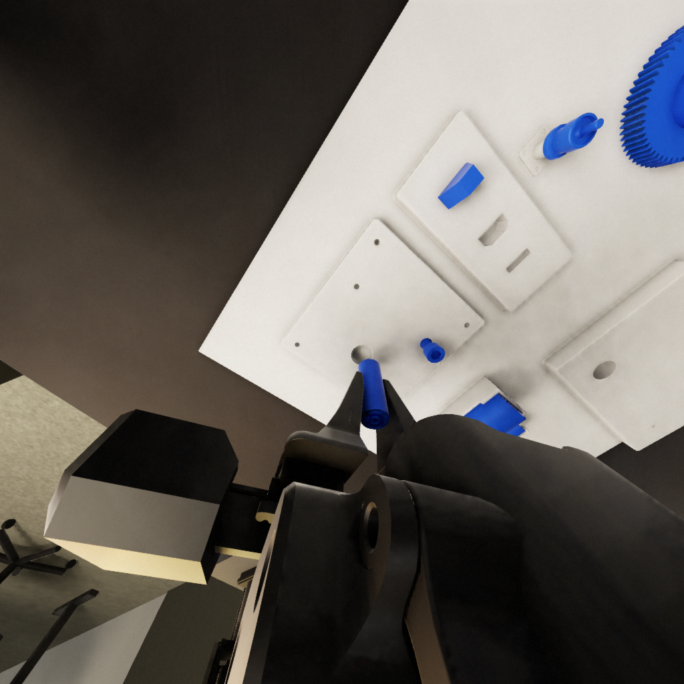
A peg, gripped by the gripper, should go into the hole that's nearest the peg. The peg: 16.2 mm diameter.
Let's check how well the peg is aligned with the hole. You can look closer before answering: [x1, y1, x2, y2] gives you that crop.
[310, 310, 430, 430]
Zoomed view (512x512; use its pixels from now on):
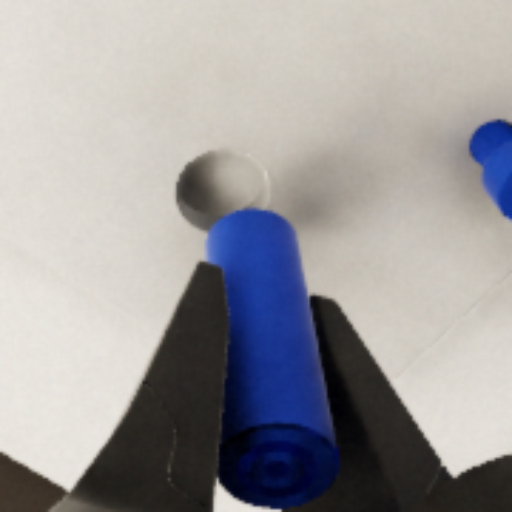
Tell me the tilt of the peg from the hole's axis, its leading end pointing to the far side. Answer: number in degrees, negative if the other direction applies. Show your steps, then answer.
Leading end at (251, 245)
30 mm back along its center line: (265, 368)
If it were straight, that would be at (278, 349)
The difference has a component of 15.9 px to the far side
At about 5.58 px/mm, that's 15.9 / 5.58 = 2.8 mm
Its rear end leans asin(2.8 / 30) = 5° that way, so its leading end points to the near side
=> -5
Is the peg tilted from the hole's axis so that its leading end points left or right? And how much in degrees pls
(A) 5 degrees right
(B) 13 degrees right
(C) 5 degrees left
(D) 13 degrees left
A
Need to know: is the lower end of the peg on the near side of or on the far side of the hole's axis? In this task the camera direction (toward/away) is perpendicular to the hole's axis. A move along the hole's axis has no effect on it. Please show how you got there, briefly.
Leading end at (251, 245), hole at (223, 192)
Gap along the axis ≈ 11.2 mm
Pushed straight in, it lands at (243, 214)
Its miss has a component of 26.2 px to the far side
Scale that way ≈ 4.79 px/mm
Offset = 26.2 / 4.79 = 5.5 mm
=> far side
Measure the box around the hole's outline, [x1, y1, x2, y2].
[176, 149, 270, 233]
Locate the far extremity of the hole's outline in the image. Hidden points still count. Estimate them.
(233, 232)
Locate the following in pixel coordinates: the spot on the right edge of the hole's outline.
(269, 181)
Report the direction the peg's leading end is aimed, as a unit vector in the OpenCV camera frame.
[0.04, -0.50, 0.86]
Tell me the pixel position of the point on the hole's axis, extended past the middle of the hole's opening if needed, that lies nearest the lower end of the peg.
(229, 222)
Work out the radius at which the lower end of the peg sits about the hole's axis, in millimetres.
6.1 mm
